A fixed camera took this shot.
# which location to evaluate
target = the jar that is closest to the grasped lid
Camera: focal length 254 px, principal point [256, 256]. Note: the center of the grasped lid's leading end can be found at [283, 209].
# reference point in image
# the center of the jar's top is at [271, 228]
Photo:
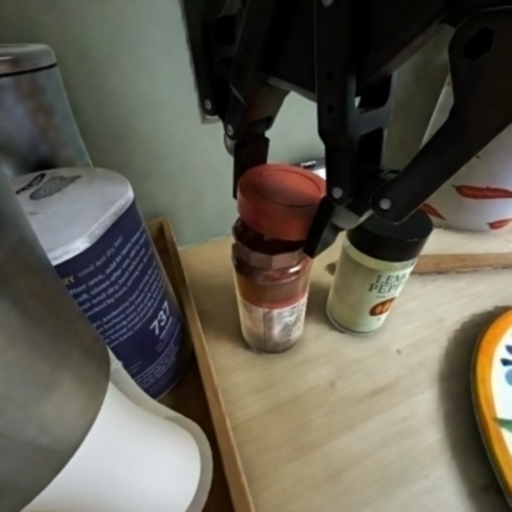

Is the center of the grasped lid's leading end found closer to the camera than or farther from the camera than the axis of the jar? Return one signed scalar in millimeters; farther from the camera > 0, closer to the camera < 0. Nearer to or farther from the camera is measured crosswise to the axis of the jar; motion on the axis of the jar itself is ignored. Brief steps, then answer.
Bottom at [283, 209], jar at [271, 228]
Gap along the axis ≈ 10.9 mm
Pushed straight on, it lands at [282, 224]
Its miss has a component of 4.1 px farther from the camera
Scale that way ≈ 0.97 px/mm
Offset = 4.1 / 0.97 = 4.2 mm
Final answer: 4.2

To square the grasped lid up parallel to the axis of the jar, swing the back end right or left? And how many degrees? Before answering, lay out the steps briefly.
Bottom at [283, 209]
10 mm back along its center line: [286, 194]
If it were straight, that would be at [284, 193]
The difference has a component of 2.8 px right
At about 1.79 px/mm, that's 2.8 / 1.79 = 1.6 mm
Its back end leans asin(1.6 / 10) = 9° that way, so its bottom points left
Final answer: 9° left

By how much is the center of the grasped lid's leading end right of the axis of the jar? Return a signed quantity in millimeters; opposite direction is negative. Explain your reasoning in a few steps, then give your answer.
Bottom at [283, 209], jar at [271, 228]
Gap along the axis ≈ 10.9 mm
Pushed straight on, it lands at [282, 224]
Its miss has a component of 10.8 px right
Scale that way ≈ 1.63 px/mm
Offset = 10.8 / 1.63 = 6.6 mm
Final answer: 6.6

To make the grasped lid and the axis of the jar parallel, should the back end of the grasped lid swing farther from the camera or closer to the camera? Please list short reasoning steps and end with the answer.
If it were straight, the grasped lid would be seen about 57° from end-on
It's seen about 56° from end-on
Its back end leans 57 - 56 = 1° closer to the camera, so its bottom points farther from the camera
Final answer: farther

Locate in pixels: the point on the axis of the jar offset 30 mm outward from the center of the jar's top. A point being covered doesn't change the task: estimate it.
[272, 182]

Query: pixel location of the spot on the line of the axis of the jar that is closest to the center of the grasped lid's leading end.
[271, 212]
